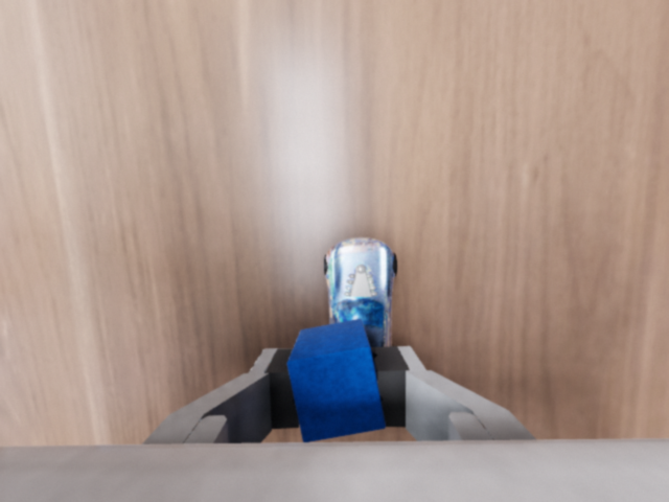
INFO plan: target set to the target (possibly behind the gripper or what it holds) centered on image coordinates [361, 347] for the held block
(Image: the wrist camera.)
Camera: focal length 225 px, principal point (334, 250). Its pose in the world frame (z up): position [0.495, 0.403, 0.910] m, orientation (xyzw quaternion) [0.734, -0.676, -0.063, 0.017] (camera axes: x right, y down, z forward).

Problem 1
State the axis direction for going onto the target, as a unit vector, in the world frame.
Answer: [0.00, 0.00, -1.00]
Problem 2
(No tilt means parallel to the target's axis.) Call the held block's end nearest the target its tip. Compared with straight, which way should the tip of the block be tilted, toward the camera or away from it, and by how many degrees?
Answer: Toward the camera, 4°
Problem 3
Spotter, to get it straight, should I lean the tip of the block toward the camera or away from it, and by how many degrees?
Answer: Toward the camera, 4°
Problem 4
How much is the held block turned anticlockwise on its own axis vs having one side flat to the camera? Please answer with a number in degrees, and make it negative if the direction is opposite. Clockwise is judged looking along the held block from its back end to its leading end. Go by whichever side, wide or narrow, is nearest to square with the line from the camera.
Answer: 11
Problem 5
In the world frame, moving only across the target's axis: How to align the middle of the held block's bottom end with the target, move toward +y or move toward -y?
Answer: -y
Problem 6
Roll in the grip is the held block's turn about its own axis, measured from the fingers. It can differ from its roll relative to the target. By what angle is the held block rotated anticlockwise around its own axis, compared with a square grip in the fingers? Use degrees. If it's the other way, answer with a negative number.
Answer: 10
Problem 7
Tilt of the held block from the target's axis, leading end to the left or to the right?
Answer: Left
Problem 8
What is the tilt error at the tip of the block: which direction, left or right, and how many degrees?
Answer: Left, 3°
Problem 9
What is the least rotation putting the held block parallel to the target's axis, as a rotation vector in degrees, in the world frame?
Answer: [-3, -4, 0]
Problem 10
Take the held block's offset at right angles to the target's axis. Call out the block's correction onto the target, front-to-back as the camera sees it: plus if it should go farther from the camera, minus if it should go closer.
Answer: +1.6 mm
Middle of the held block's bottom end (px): (336, 353)
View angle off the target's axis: 30°
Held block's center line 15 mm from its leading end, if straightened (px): (334, 379)
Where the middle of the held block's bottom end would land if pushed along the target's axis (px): (337, 343)
